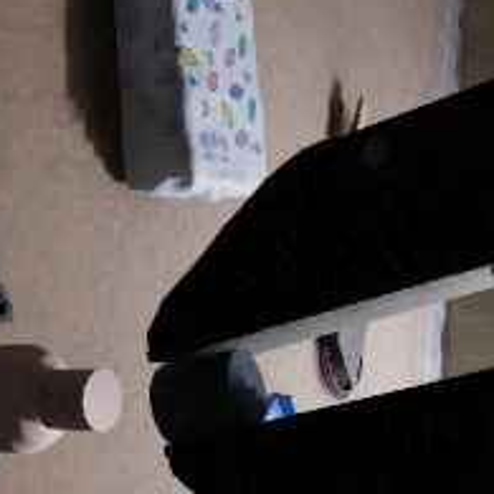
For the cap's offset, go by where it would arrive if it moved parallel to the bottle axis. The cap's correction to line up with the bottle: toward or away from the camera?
Away
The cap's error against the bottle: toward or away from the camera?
Toward
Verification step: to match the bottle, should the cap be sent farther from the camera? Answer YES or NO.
YES
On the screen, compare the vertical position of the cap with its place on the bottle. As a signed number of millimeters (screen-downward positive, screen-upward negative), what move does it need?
-1.0 mm
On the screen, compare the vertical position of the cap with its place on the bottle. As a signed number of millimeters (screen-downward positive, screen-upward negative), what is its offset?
+1.0 mm
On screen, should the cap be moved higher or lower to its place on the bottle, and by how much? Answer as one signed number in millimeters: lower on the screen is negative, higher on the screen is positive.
+1.0 mm
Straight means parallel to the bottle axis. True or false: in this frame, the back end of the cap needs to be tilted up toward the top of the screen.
False
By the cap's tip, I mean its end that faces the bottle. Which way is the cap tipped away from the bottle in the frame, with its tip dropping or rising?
dropping
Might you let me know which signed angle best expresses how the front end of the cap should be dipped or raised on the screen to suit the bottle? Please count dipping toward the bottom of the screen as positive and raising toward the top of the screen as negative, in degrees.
-12.9°
